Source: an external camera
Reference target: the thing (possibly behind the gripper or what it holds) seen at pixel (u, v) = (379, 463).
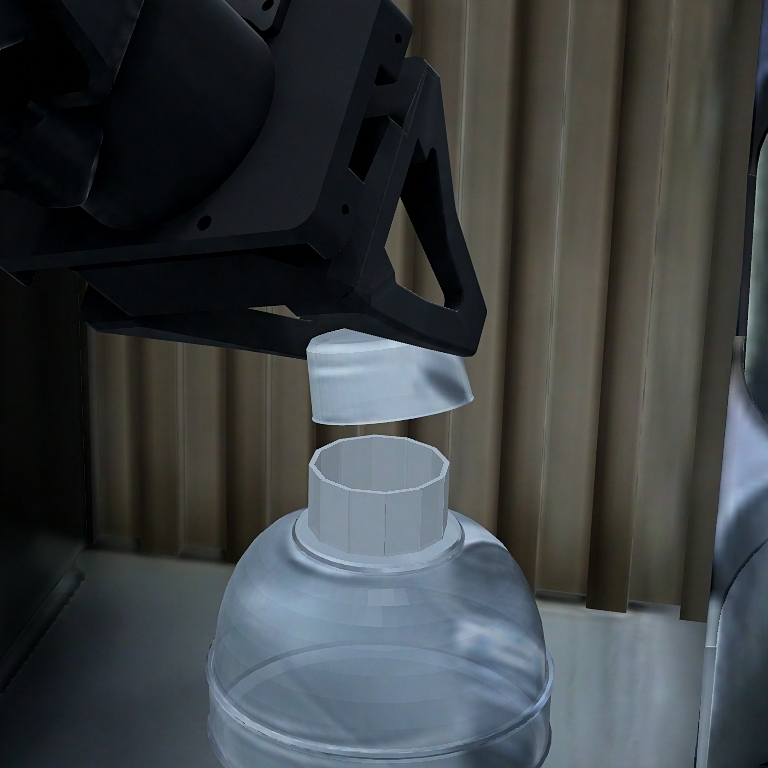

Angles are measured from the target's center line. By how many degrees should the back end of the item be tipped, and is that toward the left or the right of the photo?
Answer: 9°, toward the right.
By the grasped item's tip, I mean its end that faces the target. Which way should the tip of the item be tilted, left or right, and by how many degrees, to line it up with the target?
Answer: Left, 9 degrees
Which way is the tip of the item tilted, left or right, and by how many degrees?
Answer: Right, 9 degrees
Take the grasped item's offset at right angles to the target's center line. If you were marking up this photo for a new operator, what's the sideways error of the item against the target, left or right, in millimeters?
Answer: Right, 3.2 mm
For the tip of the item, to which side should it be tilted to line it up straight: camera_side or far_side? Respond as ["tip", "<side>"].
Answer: ["tip", "far_side"]
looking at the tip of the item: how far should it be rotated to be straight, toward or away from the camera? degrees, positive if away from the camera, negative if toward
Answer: +14°
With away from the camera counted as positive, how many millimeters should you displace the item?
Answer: -12.8 mm
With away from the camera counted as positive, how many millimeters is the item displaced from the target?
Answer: 12.8 mm
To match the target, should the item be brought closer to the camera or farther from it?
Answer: Closer
